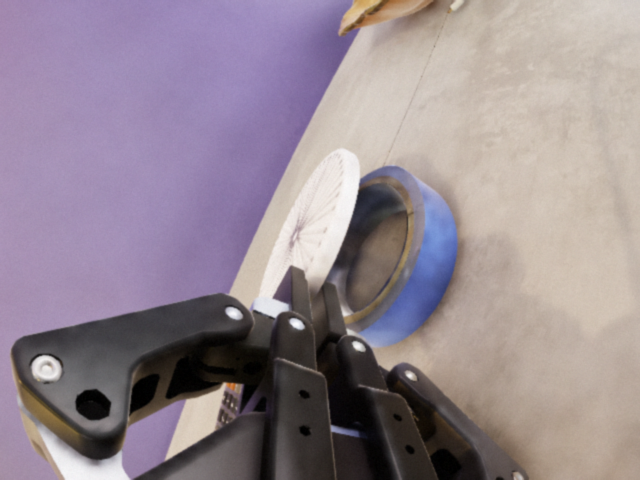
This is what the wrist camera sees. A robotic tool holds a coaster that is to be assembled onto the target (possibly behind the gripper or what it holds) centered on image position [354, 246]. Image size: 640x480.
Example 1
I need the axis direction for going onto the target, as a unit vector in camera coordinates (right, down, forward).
[0.81, 0.38, 0.44]
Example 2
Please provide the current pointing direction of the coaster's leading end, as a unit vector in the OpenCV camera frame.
[0.88, 0.40, 0.28]
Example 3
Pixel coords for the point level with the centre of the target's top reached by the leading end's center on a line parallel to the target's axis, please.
(335, 255)
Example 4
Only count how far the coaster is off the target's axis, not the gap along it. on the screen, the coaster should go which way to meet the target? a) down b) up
b
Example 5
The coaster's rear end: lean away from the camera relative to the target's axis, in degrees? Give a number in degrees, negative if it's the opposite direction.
10
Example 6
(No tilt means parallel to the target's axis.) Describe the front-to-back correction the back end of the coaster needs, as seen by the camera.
Leaning toward the camera
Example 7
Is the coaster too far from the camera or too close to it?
Too far from the camera, by 13.1 mm.
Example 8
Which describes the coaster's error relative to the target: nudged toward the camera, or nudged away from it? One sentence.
It's nudged away from the camera.
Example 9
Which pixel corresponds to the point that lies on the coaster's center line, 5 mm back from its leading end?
(299, 238)
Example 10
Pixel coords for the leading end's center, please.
(308, 242)
